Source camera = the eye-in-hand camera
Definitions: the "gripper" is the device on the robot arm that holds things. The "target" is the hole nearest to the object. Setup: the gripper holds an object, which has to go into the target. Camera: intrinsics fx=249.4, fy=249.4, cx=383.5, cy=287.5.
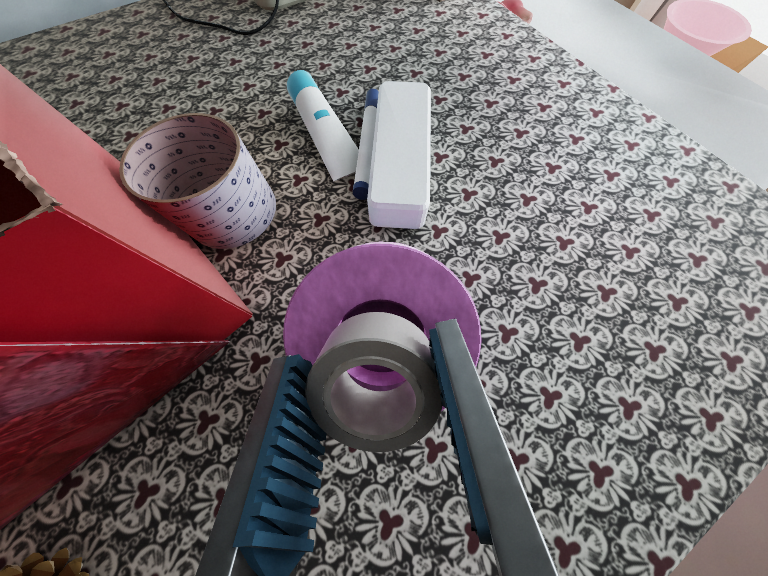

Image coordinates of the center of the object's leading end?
(378, 362)
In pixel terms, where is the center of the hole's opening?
(380, 344)
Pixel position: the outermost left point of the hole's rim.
(334, 338)
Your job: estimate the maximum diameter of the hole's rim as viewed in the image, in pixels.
93 px
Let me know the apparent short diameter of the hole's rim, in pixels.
86 px
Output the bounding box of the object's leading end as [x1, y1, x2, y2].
[323, 311, 434, 407]
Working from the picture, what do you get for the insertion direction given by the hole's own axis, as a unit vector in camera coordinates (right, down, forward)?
[0.04, -0.21, 0.98]
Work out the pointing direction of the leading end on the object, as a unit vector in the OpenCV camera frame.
[0.06, -0.30, 0.95]
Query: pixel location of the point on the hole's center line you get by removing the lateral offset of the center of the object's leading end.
(378, 367)
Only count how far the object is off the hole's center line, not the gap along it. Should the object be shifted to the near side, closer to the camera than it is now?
No
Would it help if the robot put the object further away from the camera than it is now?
Yes
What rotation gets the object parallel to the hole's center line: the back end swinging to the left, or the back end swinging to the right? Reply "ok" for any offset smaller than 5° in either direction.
ok
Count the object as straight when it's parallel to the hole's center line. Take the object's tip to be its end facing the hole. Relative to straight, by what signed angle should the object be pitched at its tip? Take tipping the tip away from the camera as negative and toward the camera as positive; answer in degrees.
-5°
